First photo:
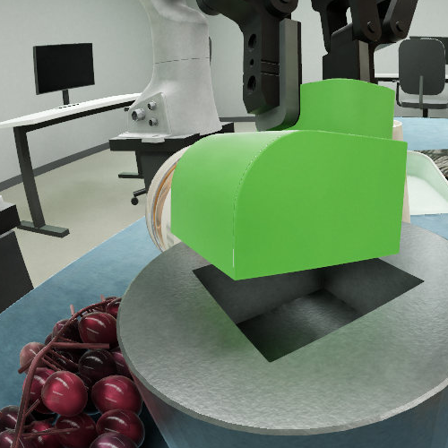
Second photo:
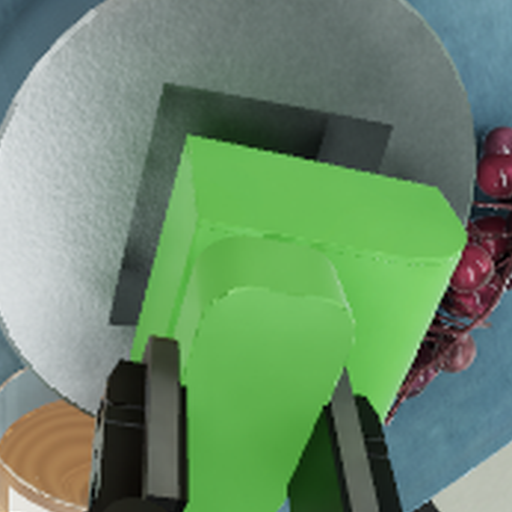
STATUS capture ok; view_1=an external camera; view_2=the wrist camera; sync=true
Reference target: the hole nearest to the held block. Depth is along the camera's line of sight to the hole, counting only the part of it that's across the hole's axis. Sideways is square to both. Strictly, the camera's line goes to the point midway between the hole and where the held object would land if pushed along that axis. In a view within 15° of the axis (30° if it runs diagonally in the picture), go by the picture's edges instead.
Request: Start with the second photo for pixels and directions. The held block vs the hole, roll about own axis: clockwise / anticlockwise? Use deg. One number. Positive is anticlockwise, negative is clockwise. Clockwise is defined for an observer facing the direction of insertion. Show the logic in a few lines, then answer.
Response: Across its leading end, its midline runs from [156, 251] to [394, 292]
Matched to the hole, that would run from [157, 249] to [393, 294]
So it's rolled about 1° anticlockwise
Answer: 1
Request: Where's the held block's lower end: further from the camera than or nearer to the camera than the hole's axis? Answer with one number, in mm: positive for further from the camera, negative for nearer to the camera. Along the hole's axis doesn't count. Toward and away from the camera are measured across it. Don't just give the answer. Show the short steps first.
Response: The second photo: leading end at [280, 273], hole at [253, 223]
The first photo: leading end at [277, 243], hole at [301, 278]
Let g be the gap along the axis, d the offset away from the second photo's camera, and s the offset to the right in the second photo
s ≈ -3.0 mm
In the second photo it looks 13.4 mm out along the axis: 0.54 g + 0.84 d + 0.01 s = 13.4
In the first photo it looks 12.7 mm out along the axis: 0.86 g + 0.06 d - 0.51 s = 12.7
Solving: g = 12.4 mm, d = 8.0 mm
Answer: 8.0
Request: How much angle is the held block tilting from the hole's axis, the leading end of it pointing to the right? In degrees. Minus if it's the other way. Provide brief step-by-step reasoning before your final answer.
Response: Leading end at [280, 273]
30 mm back along its center line: [301, 349]
If it were straight, that would be at [334, 337]
The difference has a component of 33.1 px to the left
At about 4.72 px/mm, that's 33.1 / 4.72 = 7.0 mm
Its rear end leans asin(7.0 / 30) = 13° that way, so its leading end points to the right
Answer: 13
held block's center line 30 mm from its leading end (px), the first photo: [280, 158]
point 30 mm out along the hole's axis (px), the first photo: [294, 199]
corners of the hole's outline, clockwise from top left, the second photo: [164, 82], [393, 124], [324, 336], [107, 324]
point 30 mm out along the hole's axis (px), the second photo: [302, 279]
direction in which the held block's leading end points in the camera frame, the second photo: [-0.12, -0.44, 0.89]
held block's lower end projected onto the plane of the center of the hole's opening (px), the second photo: [261, 251]
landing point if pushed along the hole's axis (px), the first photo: [280, 274]
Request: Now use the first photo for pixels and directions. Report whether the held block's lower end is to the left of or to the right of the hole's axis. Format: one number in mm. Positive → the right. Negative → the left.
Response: -7.4
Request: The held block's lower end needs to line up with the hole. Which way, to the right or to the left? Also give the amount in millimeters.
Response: right, 7.4 mm
